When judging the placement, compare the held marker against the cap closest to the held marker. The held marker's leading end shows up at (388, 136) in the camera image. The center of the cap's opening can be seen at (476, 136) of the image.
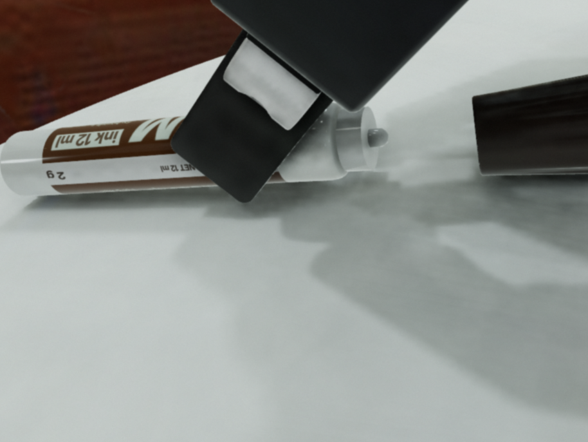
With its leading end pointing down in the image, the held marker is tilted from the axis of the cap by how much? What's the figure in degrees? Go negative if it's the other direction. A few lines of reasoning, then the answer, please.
Leading end at (388, 136)
50 mm back along its center line: (182, 152)
If it were straight, that would be at (171, 160)
The difference has a component of 7.4 px up in the image
At about 4.22 px/mm, that's 7.4 / 4.22 = 1.8 mm
Its rear end leans asin(1.8 / 50) = 2° that way, so its leading end points down in the image
Answer: +2
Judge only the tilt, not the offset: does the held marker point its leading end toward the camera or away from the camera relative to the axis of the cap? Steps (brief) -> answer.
Leading end at (388, 136)
50 mm back along its center line: (182, 152)
If it were straight, that would be at (171, 160)
The difference has a component of 10.3 px away from the camera
At about 1.87 px/mm, that's 10.3 / 1.87 = 5.5 mm
Its rear end leans asin(5.5 / 50) = 6° that way, so its leading end points toward the camera
Answer: Toward
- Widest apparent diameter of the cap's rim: 72 px
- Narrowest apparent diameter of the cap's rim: 1 px
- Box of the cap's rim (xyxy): [472, 100, 480, 171]
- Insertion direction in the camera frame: [0.94, -0.11, -0.33]
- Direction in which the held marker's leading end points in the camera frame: [0.90, -0.07, -0.43]
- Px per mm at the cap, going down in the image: 5.0
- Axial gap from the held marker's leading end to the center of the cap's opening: 16.9 mm
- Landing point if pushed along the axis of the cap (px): (475, 127)
